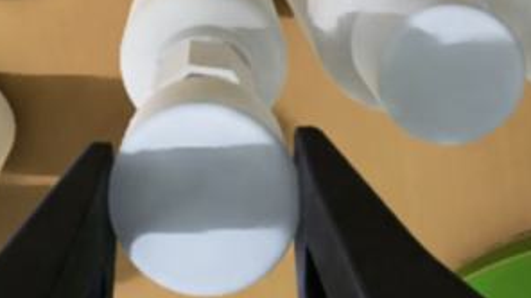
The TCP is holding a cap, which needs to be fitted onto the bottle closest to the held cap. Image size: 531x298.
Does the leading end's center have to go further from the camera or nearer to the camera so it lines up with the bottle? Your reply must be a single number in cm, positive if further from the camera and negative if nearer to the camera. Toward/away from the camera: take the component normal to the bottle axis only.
0.30
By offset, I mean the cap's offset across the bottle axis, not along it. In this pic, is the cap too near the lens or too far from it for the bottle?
Too near
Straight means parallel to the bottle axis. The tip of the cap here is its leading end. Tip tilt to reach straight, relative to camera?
13.1° toward the camera.
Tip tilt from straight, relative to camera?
13.1° away from the camera.
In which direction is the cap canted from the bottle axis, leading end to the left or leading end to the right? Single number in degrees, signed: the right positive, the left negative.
0.3
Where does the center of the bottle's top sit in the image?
(204, 116)
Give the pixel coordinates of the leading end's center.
(204, 158)
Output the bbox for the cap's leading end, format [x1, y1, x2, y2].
[123, 76, 286, 240]
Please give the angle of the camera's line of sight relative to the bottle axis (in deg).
23.5
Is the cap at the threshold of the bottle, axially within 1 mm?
No
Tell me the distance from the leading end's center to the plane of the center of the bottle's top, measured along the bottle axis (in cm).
2.28
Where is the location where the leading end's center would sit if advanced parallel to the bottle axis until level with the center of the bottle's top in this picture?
(203, 100)
